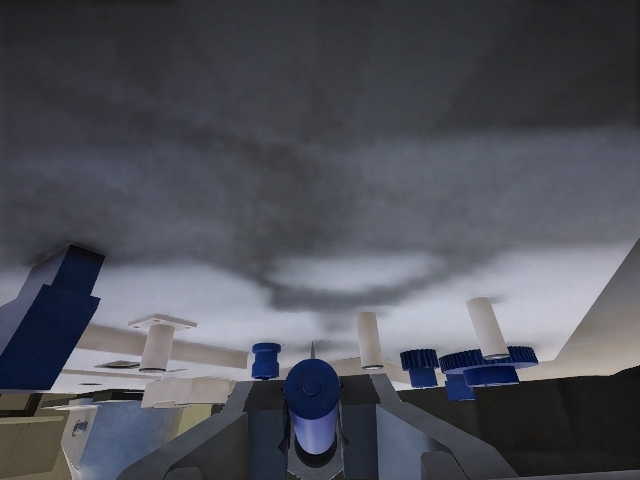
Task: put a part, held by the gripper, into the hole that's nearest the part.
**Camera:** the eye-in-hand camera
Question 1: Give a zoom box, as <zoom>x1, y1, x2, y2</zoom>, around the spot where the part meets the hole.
<zoom>260, 330, 410, 480</zoom>
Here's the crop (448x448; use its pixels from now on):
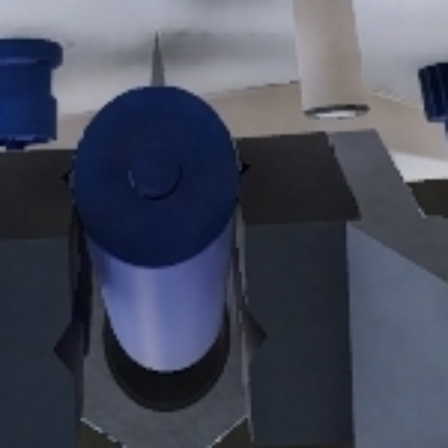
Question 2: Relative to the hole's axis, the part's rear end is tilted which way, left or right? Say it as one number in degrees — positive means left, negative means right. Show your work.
Leading end at [167, 299]
50 mm back along its center line: [157, 167]
If it were straight, that would be at [166, 330]
The difference has a component of 10.8 px left
At about 12.24 px/mm, that's 10.8 / 12.24 = 0.9 mm
Its rear end leans asin(0.9 / 50) = 1° that way, so its leading end points right
Final answer: 1
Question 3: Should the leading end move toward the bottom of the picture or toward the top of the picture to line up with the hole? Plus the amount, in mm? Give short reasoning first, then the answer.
Leading end at [167, 299], hole at [166, 329]
Gap along the axis ≈ 14.8 mm
Pushed straight in, it lands at [167, 295]
Its miss has a component of 34.2 px toward the top of the picture
Scale that way ≈ 8.56 px/mm
Offset = 34.2 / 8.56 = 4.0 mm
Final answer: 4.0 mm down
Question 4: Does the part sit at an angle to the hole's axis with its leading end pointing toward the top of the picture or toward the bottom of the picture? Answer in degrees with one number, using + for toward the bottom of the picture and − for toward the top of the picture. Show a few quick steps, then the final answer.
Leading end at [167, 299]
50 mm back along its center line: [157, 167]
If it were straight, that would be at [166, 330]
The difference has a component of 162.5 px toward the top of the picture
At about 14.31 px/mm, that's 162.5 / 14.31 = 11.4 mm
Its rear end leans asin(11.4 / 50) = 13° that way, so its leading end points toward the bottom of the picture
Final answer: 13
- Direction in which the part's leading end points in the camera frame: [0.01, 0.70, 0.71]
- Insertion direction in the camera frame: [-0.01, 0.52, 0.85]
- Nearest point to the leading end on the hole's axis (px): [166, 338]
